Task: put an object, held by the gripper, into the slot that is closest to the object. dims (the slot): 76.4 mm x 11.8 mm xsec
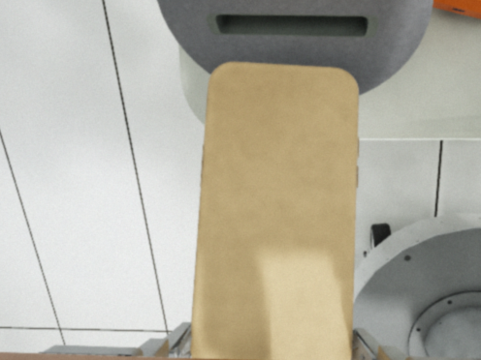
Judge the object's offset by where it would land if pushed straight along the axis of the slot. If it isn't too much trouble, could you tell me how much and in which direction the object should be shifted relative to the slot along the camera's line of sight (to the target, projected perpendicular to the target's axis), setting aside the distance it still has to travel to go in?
4.3 mm toward the camera
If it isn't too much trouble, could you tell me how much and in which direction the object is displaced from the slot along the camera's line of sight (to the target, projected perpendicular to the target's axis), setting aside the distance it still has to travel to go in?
4.3 mm away from the camera
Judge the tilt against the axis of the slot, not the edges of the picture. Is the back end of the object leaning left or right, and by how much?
Right, 5°
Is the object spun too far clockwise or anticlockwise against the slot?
clockwise
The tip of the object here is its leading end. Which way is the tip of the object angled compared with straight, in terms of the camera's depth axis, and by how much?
Toward the camera, 2°
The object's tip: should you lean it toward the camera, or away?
away
